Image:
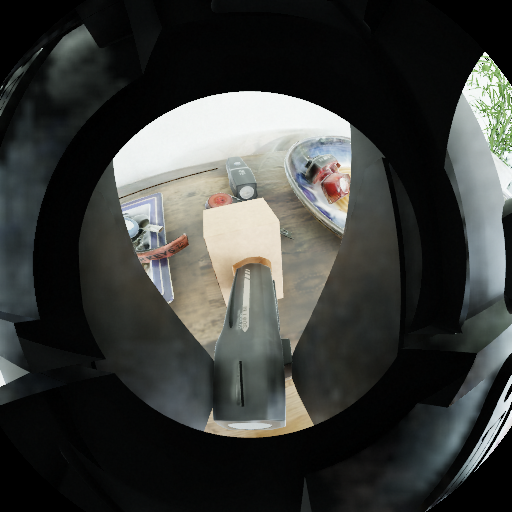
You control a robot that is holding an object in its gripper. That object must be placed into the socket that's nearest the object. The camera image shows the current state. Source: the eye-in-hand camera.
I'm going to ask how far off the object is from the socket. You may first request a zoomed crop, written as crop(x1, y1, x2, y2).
crop(110, 180, 370, 440)
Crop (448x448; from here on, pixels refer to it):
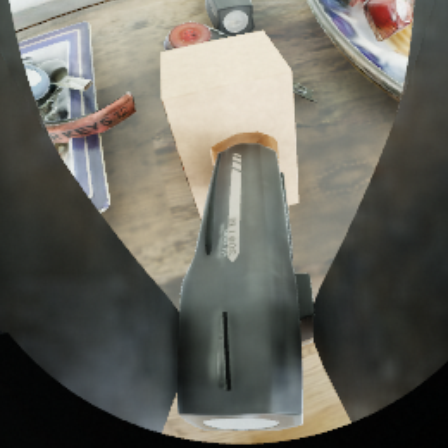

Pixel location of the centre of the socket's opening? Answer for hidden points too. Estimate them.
(244,160)

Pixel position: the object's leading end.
(247,166)

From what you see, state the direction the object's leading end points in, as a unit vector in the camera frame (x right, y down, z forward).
[-0.01, -0.57, 0.82]

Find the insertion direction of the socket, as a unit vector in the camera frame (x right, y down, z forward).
[-0.22, -0.58, 0.78]

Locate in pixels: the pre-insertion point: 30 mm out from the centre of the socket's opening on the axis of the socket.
(260,211)

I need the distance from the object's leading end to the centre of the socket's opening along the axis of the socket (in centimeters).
0.48

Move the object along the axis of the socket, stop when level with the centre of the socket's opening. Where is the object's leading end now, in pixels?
(245,159)

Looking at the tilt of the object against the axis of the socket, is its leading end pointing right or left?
Right

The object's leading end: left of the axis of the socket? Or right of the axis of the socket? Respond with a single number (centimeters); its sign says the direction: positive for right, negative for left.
+0.05

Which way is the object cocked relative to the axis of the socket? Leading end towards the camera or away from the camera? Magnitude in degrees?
5° away

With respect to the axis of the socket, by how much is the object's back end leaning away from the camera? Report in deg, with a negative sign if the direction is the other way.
-5
